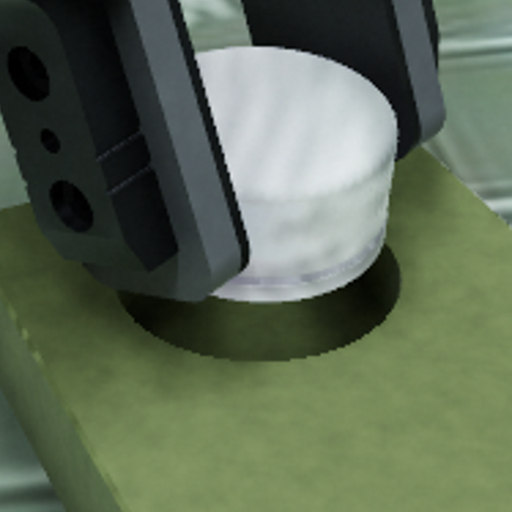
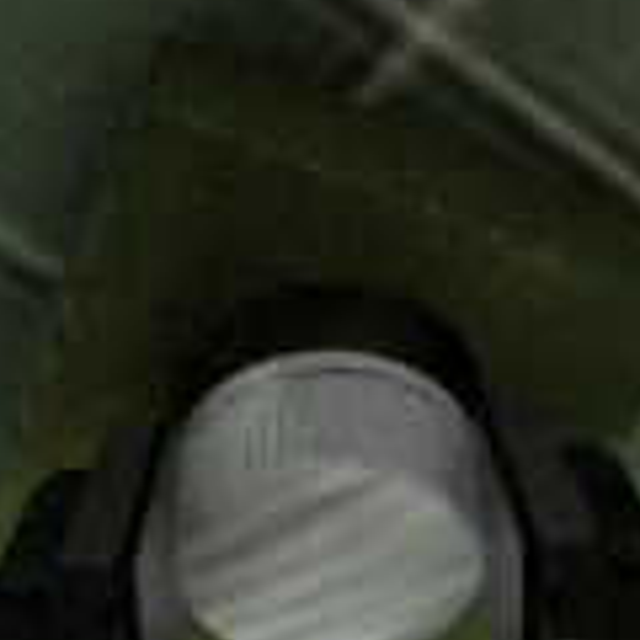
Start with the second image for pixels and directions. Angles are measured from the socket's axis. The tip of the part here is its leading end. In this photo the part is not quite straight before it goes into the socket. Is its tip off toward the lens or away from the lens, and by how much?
Toward the lens, 5°
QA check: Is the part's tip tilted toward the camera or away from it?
The tip is tilted 5° toward the camera.
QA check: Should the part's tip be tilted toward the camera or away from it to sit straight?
The tip should be tilted 5° away from the camera.
